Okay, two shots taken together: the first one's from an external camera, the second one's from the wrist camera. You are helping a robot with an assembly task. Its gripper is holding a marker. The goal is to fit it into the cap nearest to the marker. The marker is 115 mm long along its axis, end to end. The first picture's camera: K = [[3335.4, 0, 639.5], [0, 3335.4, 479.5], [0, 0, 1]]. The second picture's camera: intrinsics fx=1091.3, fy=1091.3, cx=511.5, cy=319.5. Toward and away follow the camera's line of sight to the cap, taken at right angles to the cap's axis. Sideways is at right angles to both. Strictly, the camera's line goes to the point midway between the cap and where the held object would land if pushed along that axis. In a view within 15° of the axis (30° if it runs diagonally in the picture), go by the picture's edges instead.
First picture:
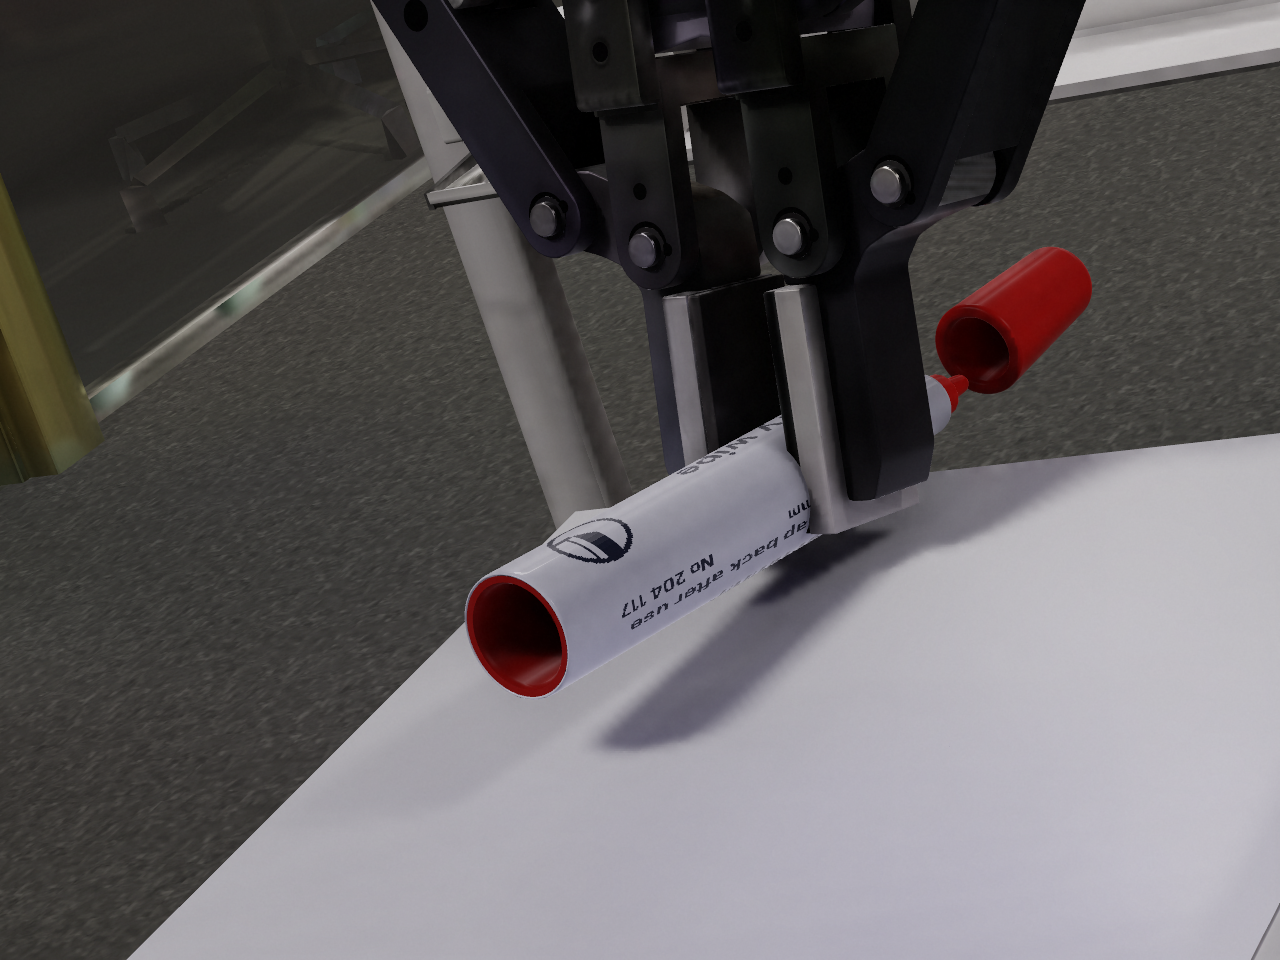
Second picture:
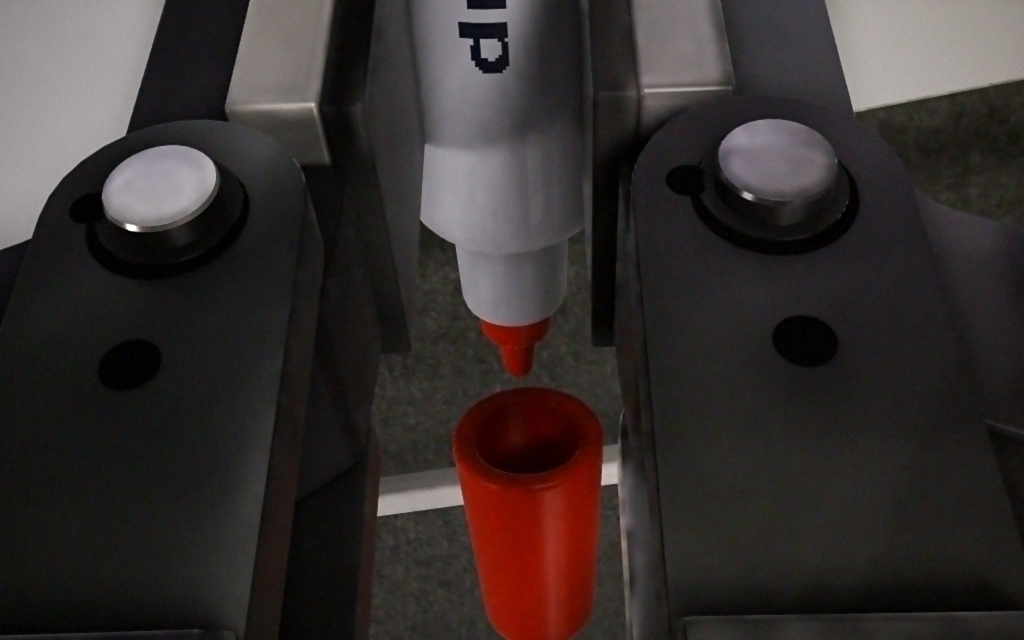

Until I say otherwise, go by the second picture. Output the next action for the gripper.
Tilt the marker's tail end 7° away from the camera, pivoting on its leading end. Shift the marker 2.6 mm toward the camera. Then push it straight in.
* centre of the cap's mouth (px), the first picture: (976, 351)
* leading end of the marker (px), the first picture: (967, 379)
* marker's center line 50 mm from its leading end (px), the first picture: (789, 480)
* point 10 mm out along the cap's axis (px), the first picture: (945, 377)
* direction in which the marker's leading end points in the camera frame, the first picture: [0.61, -0.33, 0.72]
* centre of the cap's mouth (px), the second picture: (527, 432)
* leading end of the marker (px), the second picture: (519, 378)
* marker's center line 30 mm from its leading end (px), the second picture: (506, 140)
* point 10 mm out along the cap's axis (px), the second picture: (522, 358)
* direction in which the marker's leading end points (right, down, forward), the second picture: [0.04, 0.72, 0.70]
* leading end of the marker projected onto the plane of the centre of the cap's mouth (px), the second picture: (522, 415)
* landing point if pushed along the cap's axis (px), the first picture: (983, 365)
